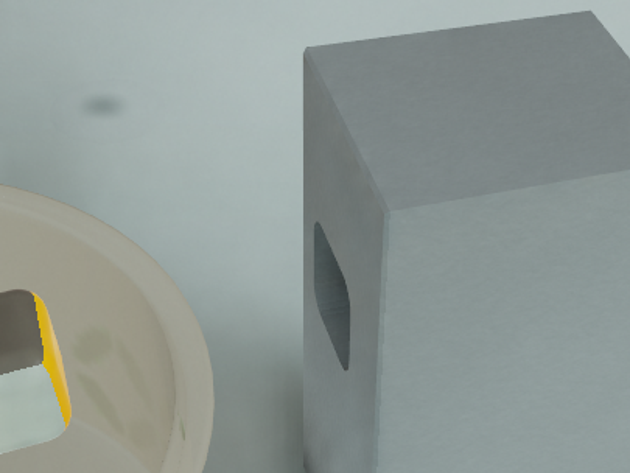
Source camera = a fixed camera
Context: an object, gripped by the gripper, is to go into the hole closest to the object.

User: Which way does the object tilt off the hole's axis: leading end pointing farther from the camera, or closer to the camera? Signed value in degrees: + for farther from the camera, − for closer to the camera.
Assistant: -4
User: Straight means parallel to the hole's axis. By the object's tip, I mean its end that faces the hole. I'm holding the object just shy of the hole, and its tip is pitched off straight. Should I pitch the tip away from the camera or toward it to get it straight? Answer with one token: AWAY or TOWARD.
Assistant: AWAY
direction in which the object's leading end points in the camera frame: [0.94, -0.24, 0.26]
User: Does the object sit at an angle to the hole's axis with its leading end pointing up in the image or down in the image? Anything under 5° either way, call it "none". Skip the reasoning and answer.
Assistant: none
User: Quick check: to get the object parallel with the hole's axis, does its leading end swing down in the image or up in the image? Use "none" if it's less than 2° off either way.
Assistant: down
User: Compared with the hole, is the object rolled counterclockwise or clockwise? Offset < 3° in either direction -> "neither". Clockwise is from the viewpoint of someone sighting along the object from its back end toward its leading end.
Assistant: neither
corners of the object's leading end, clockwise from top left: (39, 280), (62, 354), (78, 435), (54, 360)
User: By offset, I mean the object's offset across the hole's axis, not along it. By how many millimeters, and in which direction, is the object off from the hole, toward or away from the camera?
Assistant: 2.3 mm toward the camera
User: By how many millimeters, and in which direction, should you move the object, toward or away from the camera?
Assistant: 2.3 mm away from the camera
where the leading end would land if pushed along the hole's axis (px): (336, 303)
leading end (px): (58, 357)
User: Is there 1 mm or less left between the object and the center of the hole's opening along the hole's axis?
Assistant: no
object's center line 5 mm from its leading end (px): (22, 367)
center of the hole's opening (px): (331, 296)
